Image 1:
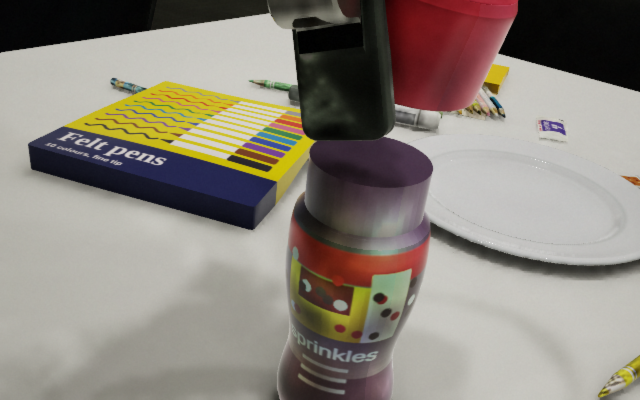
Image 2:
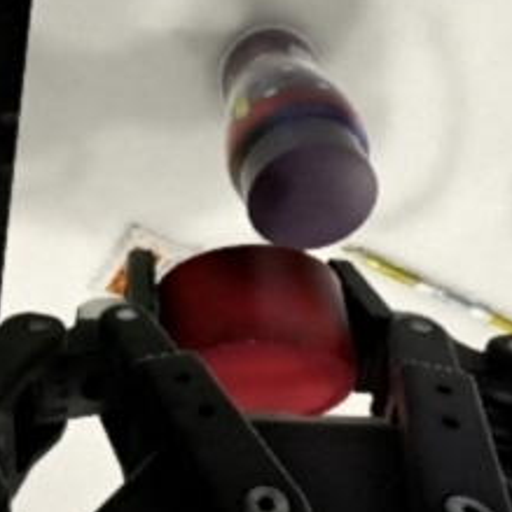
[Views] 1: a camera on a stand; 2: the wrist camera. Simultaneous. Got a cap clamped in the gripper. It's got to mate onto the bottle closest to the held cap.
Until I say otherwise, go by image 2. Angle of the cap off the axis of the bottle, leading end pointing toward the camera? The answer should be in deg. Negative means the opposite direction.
10.9

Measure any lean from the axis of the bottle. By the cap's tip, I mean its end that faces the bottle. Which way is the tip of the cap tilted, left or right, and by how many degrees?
Right, 5.0 degrees

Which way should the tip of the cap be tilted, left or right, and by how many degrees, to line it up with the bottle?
Left, 5.0 degrees
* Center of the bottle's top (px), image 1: (371, 157)
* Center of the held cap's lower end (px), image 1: (386, 62)
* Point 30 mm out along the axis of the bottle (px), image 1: (385, 70)
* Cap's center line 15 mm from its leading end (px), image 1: (406, 9)
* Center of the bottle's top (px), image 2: (311, 201)
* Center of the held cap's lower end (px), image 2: (243, 301)
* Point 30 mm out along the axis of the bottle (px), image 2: (333, 259)
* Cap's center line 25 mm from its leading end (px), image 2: (250, 383)
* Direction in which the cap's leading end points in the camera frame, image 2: [0.05, -0.77, 0.64]
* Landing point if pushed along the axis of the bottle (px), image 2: (230, 219)
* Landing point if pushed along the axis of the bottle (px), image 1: (365, 193)
